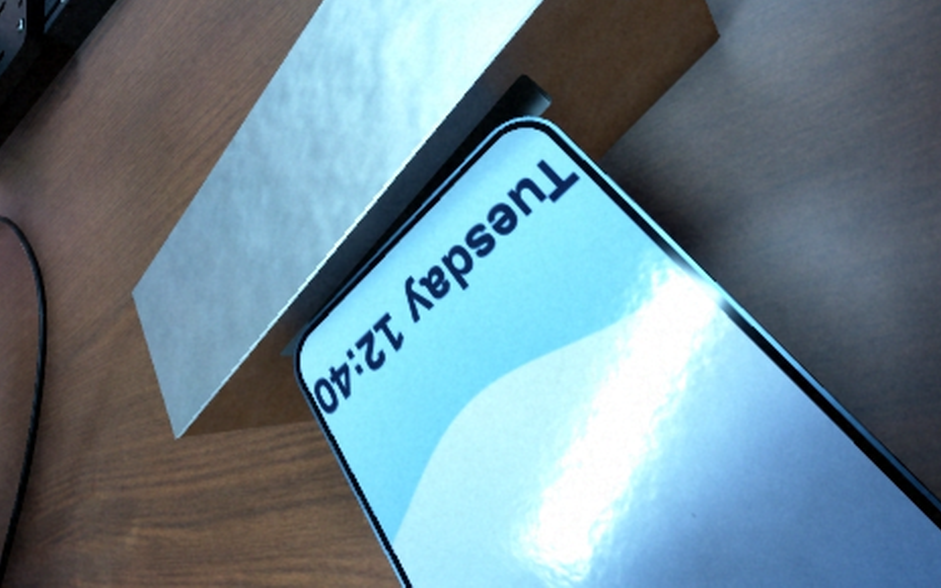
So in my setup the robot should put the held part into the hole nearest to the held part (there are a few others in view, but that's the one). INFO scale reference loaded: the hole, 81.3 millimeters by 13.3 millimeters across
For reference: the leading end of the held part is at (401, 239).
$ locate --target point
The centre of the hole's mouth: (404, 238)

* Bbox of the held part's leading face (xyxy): [292, 112, 524, 339]
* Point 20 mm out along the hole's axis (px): (452, 310)
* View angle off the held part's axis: 61°
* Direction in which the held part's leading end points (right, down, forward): [-0.53, -0.73, 0.43]
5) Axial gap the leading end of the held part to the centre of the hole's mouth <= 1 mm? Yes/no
Yes
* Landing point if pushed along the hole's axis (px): (399, 237)
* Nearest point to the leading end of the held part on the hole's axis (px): (406, 240)
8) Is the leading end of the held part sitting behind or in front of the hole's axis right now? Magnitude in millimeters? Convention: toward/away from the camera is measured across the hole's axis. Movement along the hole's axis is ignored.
1 mm in front
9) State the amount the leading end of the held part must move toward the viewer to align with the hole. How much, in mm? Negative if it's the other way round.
-1
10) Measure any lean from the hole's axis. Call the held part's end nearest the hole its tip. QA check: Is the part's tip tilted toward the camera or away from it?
The tip is tilted 3° toward the camera.
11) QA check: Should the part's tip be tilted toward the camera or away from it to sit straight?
The tip should be tilted 3° away from the camera.
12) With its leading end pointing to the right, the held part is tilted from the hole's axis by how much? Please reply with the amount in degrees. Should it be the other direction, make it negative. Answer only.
-2
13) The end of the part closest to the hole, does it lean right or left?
It leans left.
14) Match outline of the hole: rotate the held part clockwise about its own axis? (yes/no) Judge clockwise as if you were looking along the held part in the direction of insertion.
No
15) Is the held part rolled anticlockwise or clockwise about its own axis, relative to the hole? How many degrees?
5° clockwise
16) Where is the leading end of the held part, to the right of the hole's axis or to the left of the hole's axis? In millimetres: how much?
1 mm left
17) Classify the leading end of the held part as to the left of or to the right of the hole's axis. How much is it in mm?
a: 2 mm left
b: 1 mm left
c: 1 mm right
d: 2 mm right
b
